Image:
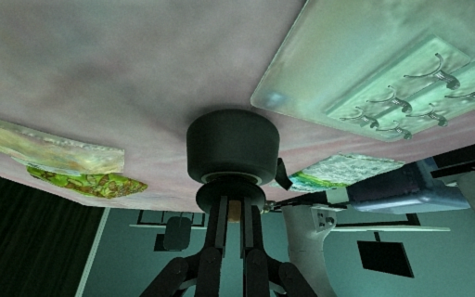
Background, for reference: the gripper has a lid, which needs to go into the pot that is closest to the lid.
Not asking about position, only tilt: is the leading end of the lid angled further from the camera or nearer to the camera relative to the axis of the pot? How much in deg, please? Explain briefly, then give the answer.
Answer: If it were straight, the lid would be seen about 77° from end-on
It's seen about 55° from end-on
Its rear end leans 77 - 55 = 22° nearer to the camera, so its leading end points further from the camera
=> 22° further
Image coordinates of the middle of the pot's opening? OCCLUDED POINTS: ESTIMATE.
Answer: (231, 181)
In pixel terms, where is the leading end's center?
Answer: (231, 189)
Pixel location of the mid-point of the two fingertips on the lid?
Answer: (234, 210)
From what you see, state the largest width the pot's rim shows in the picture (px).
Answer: 53
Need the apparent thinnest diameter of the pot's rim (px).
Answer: 14
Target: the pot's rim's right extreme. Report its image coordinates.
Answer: (257, 182)
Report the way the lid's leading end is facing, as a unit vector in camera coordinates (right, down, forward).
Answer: [0.00, -0.66, 0.75]
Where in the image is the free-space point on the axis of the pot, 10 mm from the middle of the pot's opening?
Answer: (231, 191)
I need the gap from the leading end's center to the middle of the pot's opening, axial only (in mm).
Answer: 9.4
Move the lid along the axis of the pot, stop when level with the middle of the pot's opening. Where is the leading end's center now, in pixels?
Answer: (231, 179)
